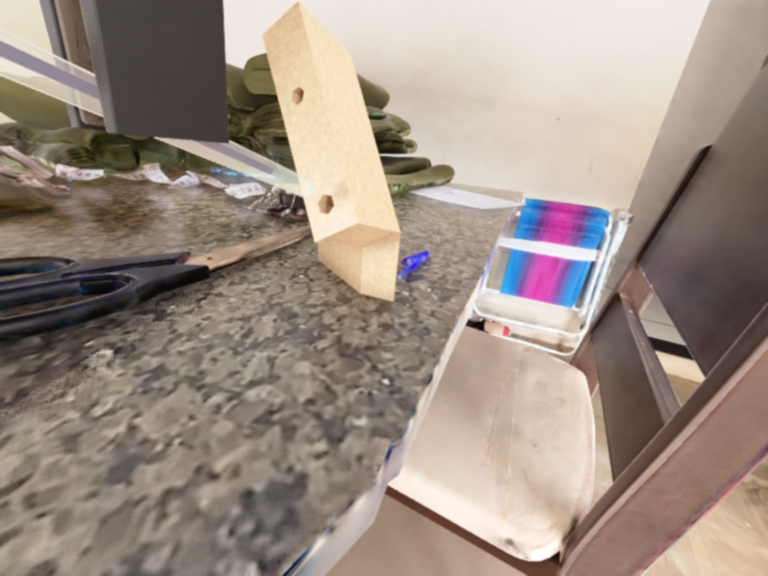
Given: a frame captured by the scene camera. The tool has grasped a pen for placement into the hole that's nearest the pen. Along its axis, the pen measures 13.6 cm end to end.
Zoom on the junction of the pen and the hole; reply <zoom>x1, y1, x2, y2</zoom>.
<zoom>240, 130, 350, 240</zoom>
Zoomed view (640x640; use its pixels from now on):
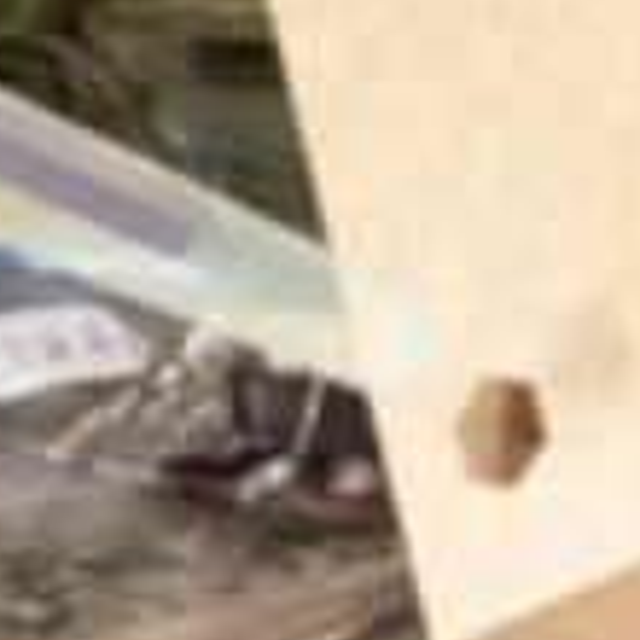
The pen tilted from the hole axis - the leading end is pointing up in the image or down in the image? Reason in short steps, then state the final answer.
Leading end at (396, 346)
20 mm back along its center line: (178, 250)
If it were straight, that would be at (173, 276)
The difference has a component of 26.8 px up in the image
At about 16.94 px/mm, that's 26.8 / 16.94 = 1.6 mm
Its tail end leans asin(1.6 / 20) = 5° that way, so its leading end points down in the image
Answer: Down
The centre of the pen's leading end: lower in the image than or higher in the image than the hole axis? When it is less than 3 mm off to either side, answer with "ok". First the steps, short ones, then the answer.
Leading end at (396, 346), hole at (499, 432)
Gap along the axis ≈ 12.4 mm
Pushed straight in, it lands at (506, 381)
Its miss has a component of 51.0 px up in the image
Scale that way ≈ 13.47 px/mm
Offset = 51.0 / 13.47 = 3.8 mm
Answer: Higher
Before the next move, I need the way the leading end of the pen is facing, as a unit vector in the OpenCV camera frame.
[0.45, 0.03, 0.89]
